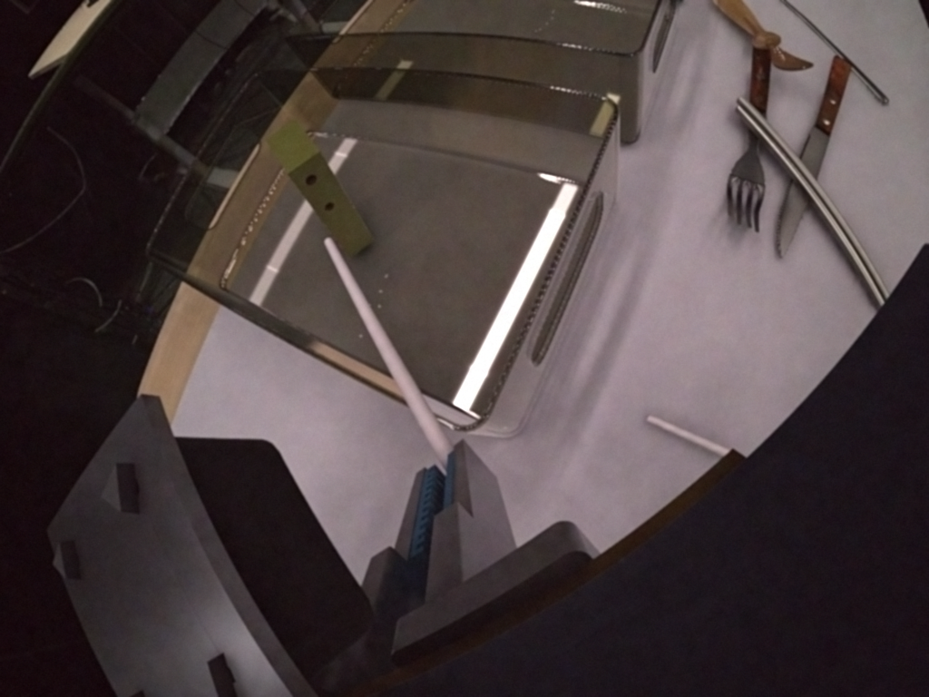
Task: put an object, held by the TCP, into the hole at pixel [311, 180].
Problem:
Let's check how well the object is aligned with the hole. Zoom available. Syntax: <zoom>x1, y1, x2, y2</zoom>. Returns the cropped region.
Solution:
<zoom>260, 160, 400, 300</zoom>
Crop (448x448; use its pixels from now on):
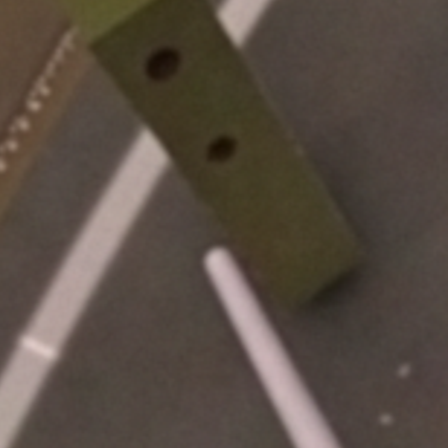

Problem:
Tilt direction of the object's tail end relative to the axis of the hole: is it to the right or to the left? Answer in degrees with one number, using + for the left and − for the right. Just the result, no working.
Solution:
3

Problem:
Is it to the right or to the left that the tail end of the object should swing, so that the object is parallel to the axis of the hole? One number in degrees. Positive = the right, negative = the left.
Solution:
3

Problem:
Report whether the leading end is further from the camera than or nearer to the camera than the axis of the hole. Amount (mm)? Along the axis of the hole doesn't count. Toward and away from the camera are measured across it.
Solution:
Further, 11.1 mm

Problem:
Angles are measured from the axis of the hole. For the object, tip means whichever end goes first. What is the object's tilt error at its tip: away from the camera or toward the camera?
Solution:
The tip is off by 10° away from the camera.

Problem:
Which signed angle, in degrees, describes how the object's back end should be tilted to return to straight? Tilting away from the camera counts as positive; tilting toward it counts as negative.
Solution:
+10°

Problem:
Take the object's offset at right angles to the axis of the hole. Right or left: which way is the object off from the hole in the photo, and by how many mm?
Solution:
Left, 9.8 mm

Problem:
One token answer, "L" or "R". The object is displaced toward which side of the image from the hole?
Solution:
L

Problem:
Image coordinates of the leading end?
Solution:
(216, 257)

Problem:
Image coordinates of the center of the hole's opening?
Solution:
(163, 64)

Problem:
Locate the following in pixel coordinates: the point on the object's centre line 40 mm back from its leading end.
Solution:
(304, 422)

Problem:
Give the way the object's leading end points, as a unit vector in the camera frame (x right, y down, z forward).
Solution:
[-0.49, -0.71, 0.51]

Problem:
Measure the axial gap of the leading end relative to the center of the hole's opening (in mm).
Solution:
32.0 mm

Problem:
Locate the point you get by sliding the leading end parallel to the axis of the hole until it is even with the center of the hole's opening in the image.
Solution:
(140, 140)
